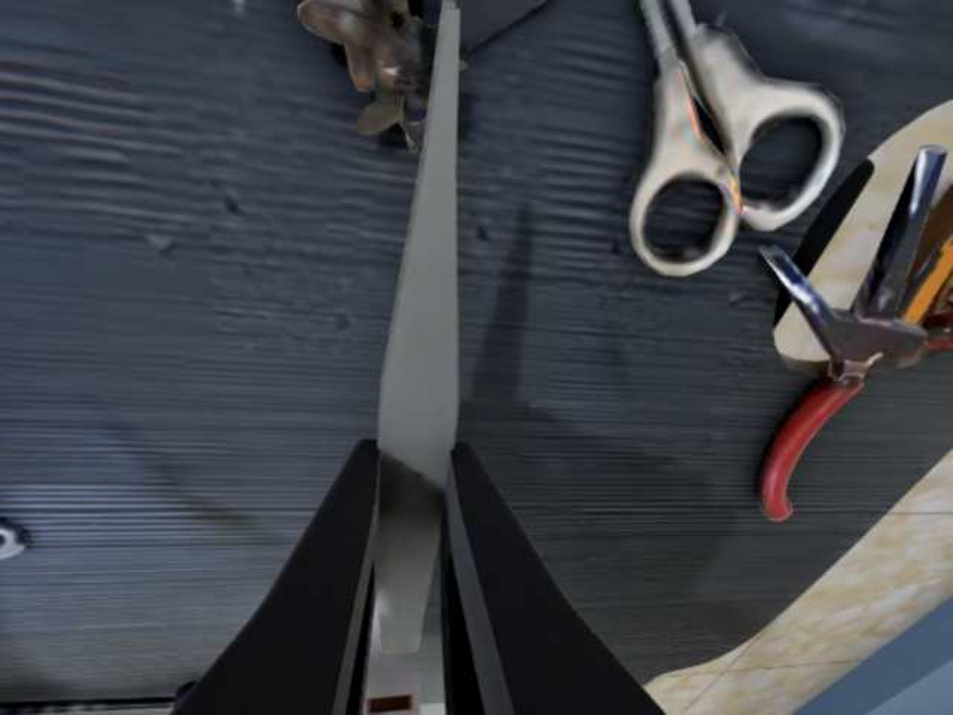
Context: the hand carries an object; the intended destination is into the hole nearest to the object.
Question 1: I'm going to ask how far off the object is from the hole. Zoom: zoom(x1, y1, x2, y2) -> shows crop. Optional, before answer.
zoom(320, 505, 530, 715)
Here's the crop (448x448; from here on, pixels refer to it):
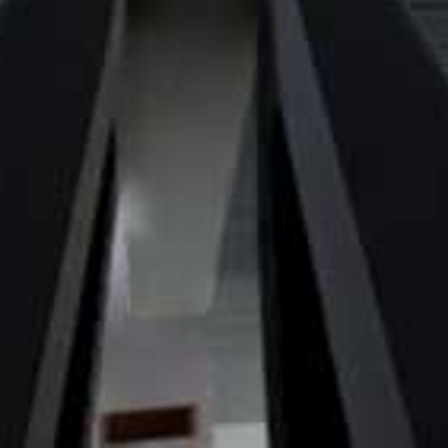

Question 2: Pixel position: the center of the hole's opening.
[149, 424]

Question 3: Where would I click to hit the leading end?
[167, 306]

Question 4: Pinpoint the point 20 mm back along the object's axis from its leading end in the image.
[175, 203]

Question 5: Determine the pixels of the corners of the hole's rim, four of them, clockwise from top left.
[106, 414], [190, 406], [191, 435], [106, 443]

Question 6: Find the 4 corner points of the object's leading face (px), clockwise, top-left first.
[127, 298], [207, 294], [207, 314], [127, 318]

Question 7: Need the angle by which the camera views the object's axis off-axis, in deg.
24

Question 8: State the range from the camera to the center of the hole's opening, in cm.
16.9 cm

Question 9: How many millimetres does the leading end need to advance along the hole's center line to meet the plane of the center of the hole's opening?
39.3 mm

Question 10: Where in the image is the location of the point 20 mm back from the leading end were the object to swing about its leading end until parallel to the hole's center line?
[179, 202]

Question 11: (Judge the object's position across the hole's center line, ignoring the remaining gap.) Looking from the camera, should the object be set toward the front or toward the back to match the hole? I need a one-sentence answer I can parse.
It should be set toward the back.
